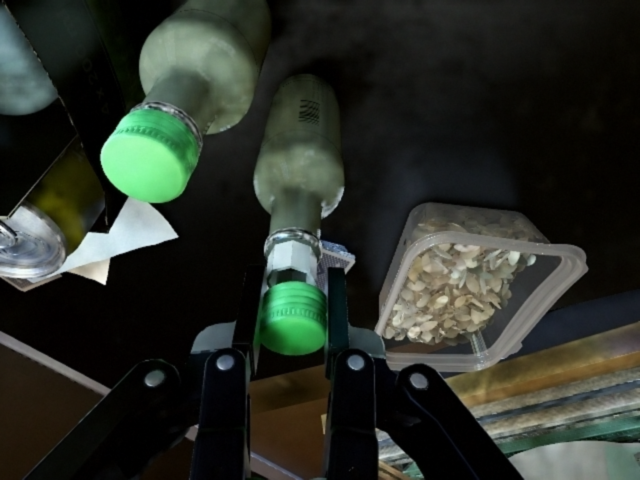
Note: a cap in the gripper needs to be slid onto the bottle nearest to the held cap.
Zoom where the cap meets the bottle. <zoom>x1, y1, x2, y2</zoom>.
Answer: <zoom>260, 220, 390, 350</zoom>
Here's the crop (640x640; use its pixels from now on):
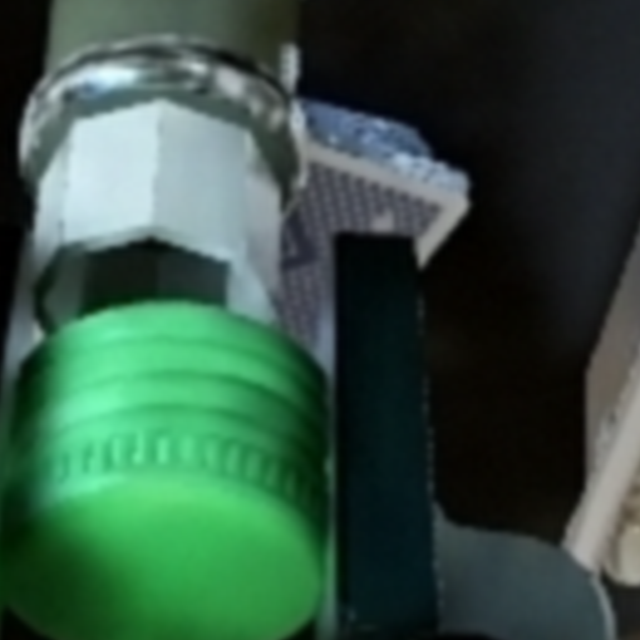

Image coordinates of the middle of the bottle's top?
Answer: (150,309)

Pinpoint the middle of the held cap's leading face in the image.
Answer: (173,395)

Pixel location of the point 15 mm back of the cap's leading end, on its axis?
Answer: (165,560)

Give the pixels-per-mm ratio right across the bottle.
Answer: 12.3

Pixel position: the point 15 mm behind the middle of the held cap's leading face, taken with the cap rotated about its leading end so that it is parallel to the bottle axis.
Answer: (162,560)

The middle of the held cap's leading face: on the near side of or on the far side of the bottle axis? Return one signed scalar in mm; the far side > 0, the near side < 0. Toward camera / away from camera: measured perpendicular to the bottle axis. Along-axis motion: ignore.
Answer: 0.1
